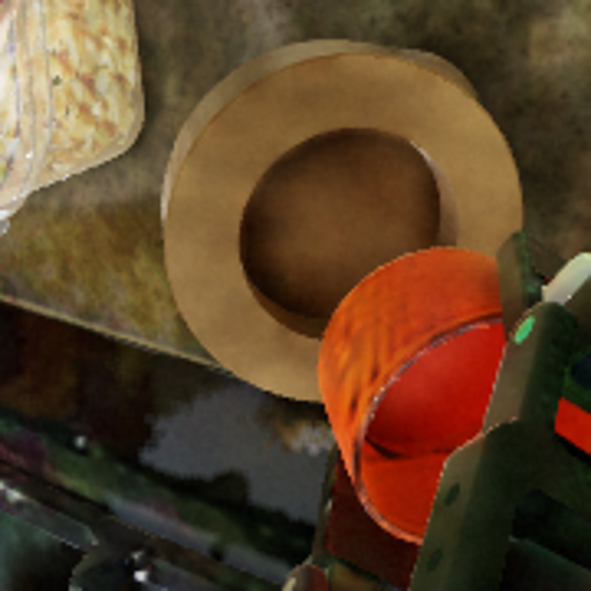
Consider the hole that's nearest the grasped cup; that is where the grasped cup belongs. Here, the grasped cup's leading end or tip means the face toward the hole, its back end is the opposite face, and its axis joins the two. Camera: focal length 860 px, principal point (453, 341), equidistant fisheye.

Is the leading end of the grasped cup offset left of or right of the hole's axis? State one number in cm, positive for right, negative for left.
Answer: +1.06
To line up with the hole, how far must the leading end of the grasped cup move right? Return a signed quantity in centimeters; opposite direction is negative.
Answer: -1.06
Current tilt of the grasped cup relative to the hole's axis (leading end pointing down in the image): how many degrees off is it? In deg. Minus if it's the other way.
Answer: -4
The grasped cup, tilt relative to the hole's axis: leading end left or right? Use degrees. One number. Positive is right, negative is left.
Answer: -2
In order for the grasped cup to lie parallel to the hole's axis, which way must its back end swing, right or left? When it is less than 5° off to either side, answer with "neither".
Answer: neither
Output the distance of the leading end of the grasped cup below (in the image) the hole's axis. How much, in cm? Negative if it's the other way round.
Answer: +1.88
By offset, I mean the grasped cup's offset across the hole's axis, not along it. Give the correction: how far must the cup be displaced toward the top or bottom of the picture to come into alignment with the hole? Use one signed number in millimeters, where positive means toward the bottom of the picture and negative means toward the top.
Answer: -18.8 mm
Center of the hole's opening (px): (351, 239)
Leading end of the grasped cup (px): (428, 350)
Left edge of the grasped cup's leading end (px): (316, 370)
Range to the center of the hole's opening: 19.9 cm
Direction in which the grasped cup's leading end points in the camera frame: [-0.36, -0.48, 0.80]
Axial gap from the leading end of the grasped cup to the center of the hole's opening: 2.46 cm
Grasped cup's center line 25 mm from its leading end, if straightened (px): (467, 406)
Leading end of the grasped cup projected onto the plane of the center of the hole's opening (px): (398, 307)
